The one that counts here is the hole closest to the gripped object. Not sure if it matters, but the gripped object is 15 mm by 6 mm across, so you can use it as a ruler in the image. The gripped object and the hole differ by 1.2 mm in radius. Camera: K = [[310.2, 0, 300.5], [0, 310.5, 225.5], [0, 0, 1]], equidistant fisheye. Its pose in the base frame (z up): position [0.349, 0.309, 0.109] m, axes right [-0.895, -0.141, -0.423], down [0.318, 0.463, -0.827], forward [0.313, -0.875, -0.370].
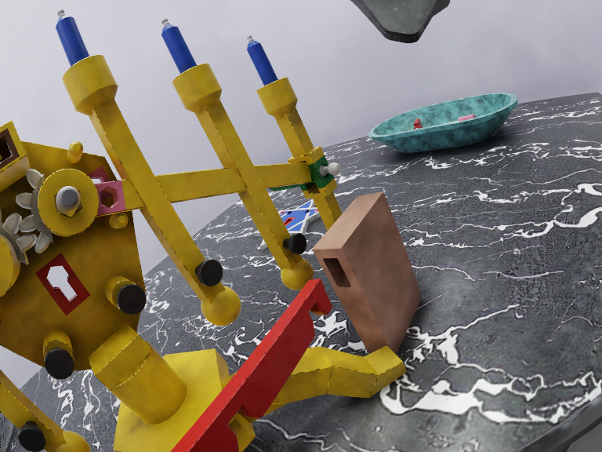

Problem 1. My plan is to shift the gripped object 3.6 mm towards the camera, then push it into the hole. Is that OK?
No. That move goes the wrong way. Tilt the gripped object's tail end 2° left and 13° away from the camera, pivoting on its leading end. Move the gripped object 3.6 mm away from the camera. Then guide it straight in.

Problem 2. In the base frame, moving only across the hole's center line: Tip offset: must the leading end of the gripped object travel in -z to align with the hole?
yes

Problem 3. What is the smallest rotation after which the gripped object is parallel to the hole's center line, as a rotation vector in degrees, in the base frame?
[-6, 3, -11]

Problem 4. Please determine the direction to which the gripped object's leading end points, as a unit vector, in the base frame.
[-0.28, -0.95, -0.12]

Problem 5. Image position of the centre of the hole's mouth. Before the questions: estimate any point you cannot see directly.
(337, 273)

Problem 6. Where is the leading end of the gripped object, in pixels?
(321, 293)

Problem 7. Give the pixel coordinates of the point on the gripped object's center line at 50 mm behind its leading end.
(257, 385)

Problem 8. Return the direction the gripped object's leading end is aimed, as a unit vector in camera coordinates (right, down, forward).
[0.44, -0.43, 0.79]

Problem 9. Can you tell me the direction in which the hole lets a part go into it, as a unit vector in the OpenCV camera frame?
[0.54, -0.56, 0.63]

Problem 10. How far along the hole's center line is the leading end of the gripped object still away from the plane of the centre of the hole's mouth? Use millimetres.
16.0 mm

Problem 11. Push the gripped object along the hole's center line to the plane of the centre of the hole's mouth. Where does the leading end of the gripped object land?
(339, 268)

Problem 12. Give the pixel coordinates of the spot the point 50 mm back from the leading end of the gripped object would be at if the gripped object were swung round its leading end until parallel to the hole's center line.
(246, 389)

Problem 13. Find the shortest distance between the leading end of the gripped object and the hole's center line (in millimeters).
3.6 mm
